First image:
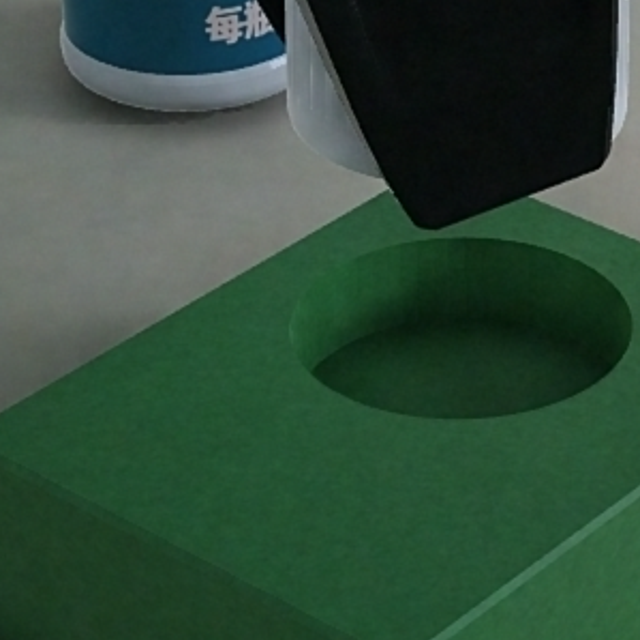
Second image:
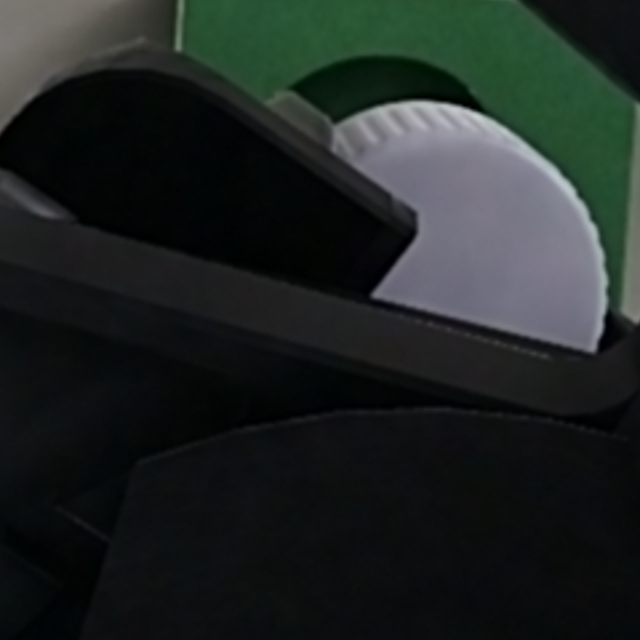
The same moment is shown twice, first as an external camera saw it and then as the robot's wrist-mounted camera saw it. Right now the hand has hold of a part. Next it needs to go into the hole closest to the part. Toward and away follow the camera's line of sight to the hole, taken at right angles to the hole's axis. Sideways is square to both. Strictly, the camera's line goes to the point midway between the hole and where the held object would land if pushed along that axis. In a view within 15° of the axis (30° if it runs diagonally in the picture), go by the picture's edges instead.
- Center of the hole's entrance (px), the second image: [377, 197]
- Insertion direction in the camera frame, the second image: [-0.15, -0.07, 0.99]
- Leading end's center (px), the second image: [413, 257]
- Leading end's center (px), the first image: [457, 111]
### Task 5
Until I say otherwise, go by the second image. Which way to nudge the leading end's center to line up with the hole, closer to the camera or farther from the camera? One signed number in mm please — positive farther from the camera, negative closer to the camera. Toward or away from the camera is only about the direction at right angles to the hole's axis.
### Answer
-0.4
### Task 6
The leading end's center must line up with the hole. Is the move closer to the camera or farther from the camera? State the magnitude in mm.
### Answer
Closer, 0.4 mm
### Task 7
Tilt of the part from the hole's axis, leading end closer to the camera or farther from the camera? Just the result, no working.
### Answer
Farther
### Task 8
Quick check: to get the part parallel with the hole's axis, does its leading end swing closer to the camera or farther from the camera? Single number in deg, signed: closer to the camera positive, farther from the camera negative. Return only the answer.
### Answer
2
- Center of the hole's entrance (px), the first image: [461, 324]
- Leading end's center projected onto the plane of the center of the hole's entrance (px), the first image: [460, 326]
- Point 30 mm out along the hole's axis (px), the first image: [458, 81]
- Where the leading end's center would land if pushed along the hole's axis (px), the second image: [378, 200]
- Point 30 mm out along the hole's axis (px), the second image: [417, 261]
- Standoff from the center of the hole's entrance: 26.7 mm
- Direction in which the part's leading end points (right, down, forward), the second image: [-0.14, -0.03, 0.99]
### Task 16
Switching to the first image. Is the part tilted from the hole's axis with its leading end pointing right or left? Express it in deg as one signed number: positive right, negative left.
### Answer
-1
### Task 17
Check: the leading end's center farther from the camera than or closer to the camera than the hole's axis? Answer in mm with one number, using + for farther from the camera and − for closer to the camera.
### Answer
-0.4
